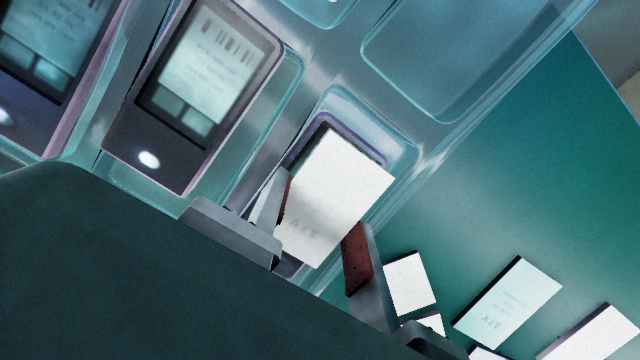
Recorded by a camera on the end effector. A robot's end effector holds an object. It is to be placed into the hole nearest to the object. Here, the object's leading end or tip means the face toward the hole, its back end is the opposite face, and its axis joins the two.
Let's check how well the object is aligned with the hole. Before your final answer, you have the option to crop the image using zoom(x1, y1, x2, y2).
zoom(180, 70, 420, 310)
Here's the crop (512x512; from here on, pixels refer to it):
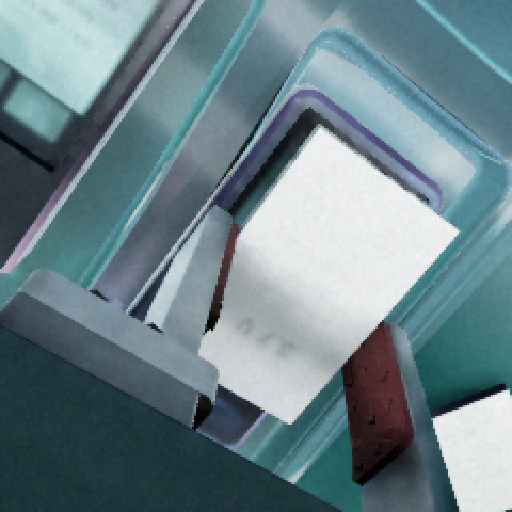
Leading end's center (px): [302, 282]

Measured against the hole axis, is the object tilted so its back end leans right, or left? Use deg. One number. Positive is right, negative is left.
0
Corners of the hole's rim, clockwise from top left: [307, 103], [433, 201], [281, 379], [158, 300]
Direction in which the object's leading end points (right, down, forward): [-0.06, -0.36, 0.93]
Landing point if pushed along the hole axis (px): [298, 251]
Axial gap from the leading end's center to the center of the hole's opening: 0.0216 m

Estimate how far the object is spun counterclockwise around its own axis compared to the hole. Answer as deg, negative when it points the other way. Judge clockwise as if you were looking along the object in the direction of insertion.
1

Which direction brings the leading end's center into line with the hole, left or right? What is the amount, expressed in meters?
Left, 0.0012 m

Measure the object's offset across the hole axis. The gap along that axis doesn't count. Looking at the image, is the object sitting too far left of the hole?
No
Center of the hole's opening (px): [293, 251]

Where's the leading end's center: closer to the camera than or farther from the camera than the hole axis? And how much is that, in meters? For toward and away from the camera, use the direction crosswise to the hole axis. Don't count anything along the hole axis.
Farther, 0.0002 m
